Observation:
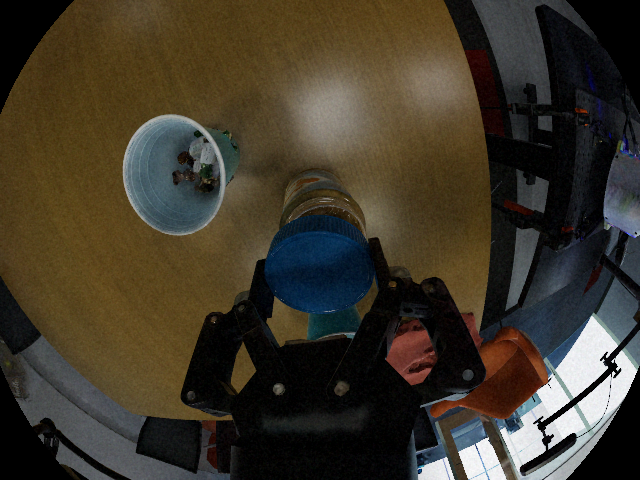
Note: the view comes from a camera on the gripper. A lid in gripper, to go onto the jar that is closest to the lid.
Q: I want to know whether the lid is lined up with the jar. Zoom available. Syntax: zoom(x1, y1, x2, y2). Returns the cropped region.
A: zoom(250, 160, 410, 320)
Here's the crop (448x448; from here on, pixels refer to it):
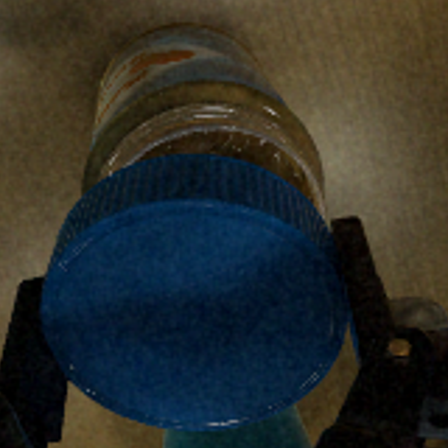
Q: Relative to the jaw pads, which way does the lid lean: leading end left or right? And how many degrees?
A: 1° right
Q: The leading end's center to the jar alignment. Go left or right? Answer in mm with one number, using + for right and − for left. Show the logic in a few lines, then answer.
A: Leading end at (194, 281), jar at (212, 235)
Gap along the axis ≈ 18.2 mm
Pushed straight on, it lands at (189, 246)
Its miss has a component of 24.8 px left
Scale that way ≈ 3.65 px/mm
Offset = 24.8 / 3.65 = 6.8 mm
Final answer: 6.8
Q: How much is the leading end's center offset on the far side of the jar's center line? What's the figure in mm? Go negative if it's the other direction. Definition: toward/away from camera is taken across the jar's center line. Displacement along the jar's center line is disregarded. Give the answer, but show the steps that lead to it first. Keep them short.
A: Leading end at (194, 281), jar at (212, 235)
Gap along the axis ≈ 18.2 mm
Pushed straight on, it lands at (189, 246)
Its miss has a component of 6.0 px to the far side
Scale that way ≈ 3.17 px/mm
Offset = 6.0 / 3.17 = 1.9 mm
Final answer: 1.9
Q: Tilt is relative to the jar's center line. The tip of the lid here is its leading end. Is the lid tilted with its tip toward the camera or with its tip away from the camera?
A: It's tilted 4° with its tip toward the camera.
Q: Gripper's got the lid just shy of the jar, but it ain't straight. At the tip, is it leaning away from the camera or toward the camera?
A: Toward
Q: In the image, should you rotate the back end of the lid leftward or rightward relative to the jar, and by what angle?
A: Rightward, 7°
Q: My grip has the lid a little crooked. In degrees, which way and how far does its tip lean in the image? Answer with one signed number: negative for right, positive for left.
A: -7°
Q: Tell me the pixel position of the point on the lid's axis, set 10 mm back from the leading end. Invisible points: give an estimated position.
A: (193, 307)
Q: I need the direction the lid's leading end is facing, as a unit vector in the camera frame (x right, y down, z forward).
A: [0.02, -0.54, 0.84]
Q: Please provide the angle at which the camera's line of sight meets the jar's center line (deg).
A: 29
